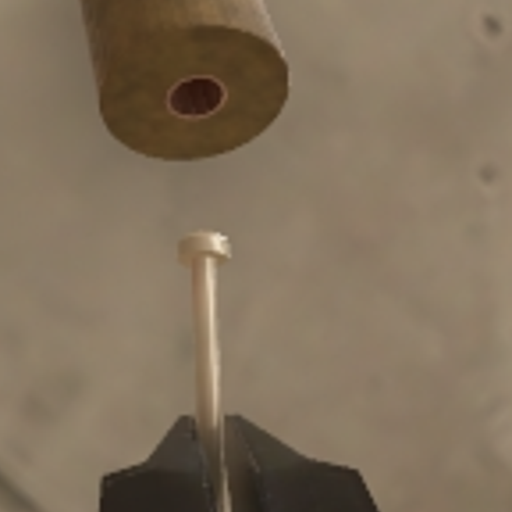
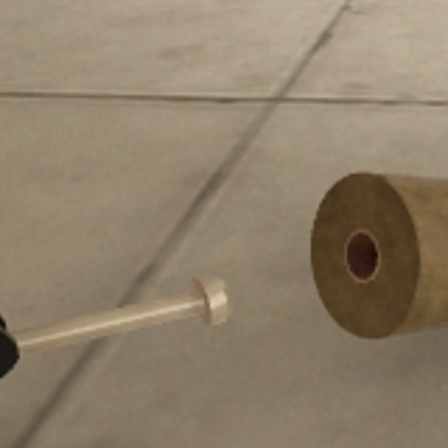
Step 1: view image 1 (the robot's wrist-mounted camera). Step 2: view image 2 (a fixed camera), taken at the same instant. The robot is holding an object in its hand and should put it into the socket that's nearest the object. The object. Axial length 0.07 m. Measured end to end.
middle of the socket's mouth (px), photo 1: x=196, y=97
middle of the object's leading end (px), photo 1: x=202, y=238
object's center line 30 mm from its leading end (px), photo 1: x=209, y=430
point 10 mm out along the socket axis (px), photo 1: x=208, y=141
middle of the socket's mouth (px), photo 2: x=362, y=256
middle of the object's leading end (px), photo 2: x=224, y=296
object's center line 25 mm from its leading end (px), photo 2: x=40, y=338
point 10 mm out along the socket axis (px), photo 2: x=314, y=258
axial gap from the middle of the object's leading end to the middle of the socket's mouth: 2.29 cm
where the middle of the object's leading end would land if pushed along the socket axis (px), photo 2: x=342, y=287
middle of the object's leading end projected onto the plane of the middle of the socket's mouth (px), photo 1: x=176, y=132
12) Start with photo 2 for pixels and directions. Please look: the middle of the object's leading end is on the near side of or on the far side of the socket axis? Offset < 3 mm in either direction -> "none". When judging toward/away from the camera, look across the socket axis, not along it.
far side
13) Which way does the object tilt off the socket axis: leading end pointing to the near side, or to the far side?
near side
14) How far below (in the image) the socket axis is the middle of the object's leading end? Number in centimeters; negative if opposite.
+0.57
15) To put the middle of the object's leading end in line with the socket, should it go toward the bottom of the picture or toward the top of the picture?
up
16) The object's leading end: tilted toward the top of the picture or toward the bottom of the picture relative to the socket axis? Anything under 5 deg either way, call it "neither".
up
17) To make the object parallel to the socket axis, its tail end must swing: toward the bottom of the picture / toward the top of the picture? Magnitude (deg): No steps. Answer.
up, 9 deg
